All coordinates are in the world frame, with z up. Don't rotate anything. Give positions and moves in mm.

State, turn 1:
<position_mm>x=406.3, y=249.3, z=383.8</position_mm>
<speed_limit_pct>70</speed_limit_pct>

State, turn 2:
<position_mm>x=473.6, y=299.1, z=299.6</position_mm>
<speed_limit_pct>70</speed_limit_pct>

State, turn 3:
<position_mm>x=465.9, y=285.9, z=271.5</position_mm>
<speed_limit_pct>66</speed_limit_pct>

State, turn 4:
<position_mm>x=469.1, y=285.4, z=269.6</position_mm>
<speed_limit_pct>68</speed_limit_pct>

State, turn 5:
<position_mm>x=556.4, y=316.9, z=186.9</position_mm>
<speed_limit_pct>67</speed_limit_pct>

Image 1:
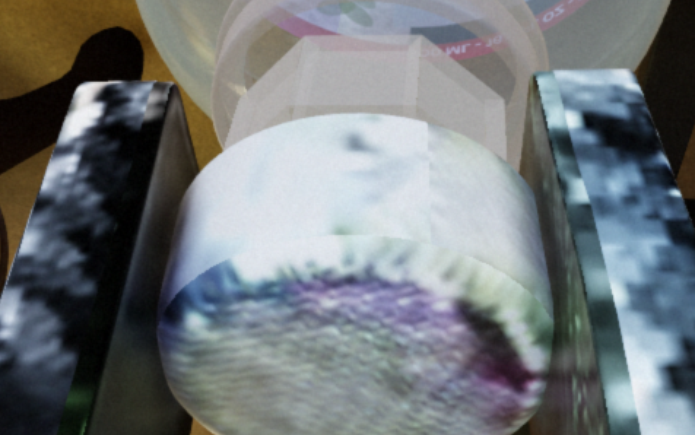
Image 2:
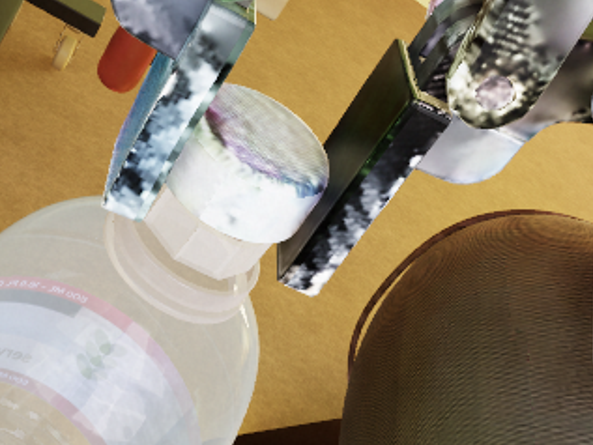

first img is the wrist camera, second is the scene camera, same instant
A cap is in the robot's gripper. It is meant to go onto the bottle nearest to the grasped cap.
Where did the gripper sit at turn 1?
x=406.3, y=249.3, z=383.8
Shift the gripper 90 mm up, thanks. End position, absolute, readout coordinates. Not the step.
x=556.4, y=316.9, z=276.9
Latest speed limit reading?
67%
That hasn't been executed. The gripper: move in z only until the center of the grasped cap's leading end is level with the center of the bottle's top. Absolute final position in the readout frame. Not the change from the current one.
x=556.4, y=316.9, z=185.2
